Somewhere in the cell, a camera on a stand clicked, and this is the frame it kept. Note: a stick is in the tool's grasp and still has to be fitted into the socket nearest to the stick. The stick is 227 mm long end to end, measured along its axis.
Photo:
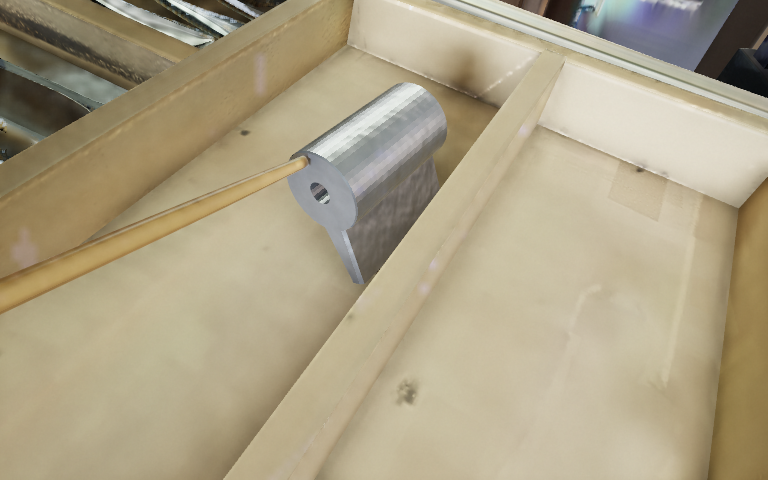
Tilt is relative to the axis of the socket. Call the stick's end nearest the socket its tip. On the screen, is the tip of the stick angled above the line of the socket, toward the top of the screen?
No
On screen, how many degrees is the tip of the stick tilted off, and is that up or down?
10°, down
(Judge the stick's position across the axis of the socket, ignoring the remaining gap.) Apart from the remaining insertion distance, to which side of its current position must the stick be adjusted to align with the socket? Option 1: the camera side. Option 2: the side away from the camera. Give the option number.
2
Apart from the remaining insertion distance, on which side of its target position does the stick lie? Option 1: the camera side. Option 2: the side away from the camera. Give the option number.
1
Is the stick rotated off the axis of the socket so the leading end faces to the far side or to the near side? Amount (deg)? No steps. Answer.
near side, 3 degrees
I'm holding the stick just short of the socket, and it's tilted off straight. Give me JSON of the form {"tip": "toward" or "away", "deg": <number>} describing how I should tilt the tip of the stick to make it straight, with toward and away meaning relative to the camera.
{"tip": "away", "deg": 3}
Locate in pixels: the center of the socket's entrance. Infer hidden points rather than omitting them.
[319, 193]
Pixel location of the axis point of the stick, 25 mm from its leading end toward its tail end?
[222, 197]
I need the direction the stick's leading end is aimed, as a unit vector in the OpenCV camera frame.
[0.70, -0.43, 0.56]
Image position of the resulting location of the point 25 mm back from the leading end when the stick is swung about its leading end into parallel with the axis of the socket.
[234, 211]
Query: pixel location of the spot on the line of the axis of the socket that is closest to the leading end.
[317, 195]
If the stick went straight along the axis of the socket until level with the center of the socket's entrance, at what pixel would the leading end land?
[307, 159]
